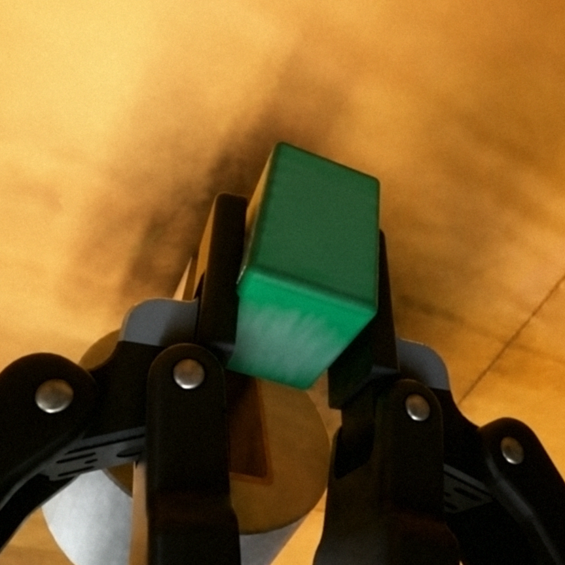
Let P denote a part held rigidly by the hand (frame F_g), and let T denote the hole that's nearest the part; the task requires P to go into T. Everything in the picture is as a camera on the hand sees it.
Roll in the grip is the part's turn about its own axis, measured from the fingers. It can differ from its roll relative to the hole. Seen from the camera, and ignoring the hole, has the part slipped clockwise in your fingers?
Yes

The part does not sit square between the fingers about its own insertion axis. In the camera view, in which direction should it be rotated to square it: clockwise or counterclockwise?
Counterclockwise

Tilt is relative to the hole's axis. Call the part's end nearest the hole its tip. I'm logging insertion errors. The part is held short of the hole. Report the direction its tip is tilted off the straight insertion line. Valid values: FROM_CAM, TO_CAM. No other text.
FROM_CAM

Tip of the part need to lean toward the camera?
Yes

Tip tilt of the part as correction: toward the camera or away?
As correction, the tip should be tilted 24° toward the camera.

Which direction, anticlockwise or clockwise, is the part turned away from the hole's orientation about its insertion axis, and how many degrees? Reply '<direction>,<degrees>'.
clockwise,6
